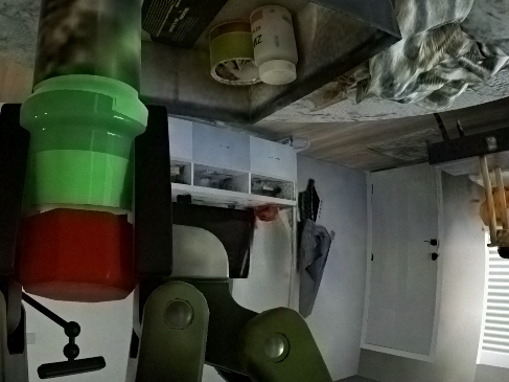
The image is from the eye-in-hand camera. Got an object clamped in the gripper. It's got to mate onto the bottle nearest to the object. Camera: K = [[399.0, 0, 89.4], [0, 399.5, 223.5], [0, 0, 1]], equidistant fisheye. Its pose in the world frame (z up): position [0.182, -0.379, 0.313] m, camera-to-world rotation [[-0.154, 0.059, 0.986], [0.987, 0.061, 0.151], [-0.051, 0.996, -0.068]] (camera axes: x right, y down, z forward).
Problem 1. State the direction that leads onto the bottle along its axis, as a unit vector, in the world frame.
[0.00, 0.00, -1.00]

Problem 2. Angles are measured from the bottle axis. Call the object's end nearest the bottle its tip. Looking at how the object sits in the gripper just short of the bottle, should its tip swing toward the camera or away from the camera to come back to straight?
Its tip should swing 17.8° toward the camera.

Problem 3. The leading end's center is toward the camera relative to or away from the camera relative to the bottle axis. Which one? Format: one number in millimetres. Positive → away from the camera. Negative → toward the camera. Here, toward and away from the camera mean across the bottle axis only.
0.1

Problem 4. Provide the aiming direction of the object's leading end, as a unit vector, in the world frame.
[0.30, 0.04, -0.95]

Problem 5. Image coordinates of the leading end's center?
(80, 230)

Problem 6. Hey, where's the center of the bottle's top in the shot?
(80, 210)

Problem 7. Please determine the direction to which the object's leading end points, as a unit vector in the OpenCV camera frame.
[0.04, -0.93, 0.37]

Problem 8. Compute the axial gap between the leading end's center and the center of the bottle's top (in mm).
4.3 mm

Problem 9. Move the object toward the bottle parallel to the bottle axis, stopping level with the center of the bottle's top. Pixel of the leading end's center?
(81, 210)

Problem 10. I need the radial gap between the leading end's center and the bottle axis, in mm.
0.2 mm
